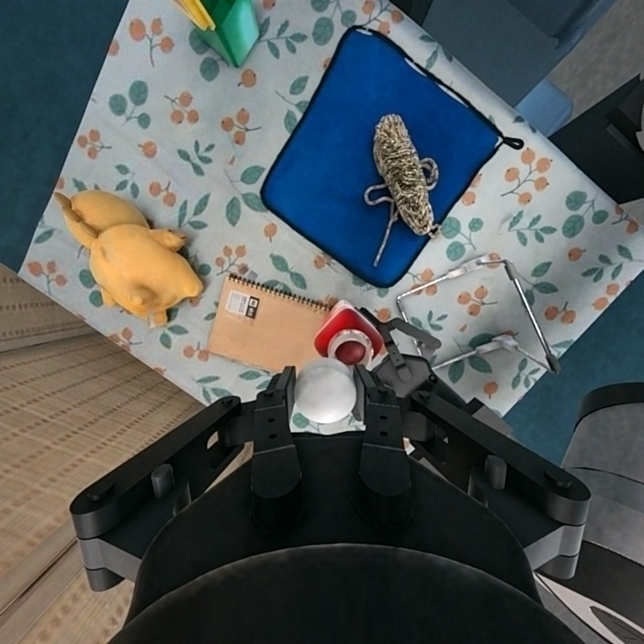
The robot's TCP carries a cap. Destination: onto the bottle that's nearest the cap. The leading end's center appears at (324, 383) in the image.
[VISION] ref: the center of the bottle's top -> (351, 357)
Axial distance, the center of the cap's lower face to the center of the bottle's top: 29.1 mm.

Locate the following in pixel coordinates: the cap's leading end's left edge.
(296, 385)

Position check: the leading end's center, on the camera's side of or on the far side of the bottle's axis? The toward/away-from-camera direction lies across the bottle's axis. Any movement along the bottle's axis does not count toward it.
far side

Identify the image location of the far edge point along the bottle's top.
(352, 376)

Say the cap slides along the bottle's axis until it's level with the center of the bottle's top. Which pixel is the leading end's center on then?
(326, 368)

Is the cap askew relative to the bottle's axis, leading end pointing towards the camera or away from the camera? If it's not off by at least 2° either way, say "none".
towards

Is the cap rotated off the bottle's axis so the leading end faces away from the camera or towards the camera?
towards

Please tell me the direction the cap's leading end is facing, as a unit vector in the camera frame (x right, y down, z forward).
[0.00, -0.25, 0.97]

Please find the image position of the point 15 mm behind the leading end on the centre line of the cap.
(325, 395)

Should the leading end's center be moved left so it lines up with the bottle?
no

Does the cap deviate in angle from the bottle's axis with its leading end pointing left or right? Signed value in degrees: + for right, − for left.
-3

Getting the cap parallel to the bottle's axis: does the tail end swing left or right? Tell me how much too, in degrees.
left, 3°

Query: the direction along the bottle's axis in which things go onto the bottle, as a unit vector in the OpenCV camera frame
[0.06, -0.16, 0.99]

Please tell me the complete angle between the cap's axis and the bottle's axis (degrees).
6°

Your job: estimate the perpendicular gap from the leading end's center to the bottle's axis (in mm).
23 mm
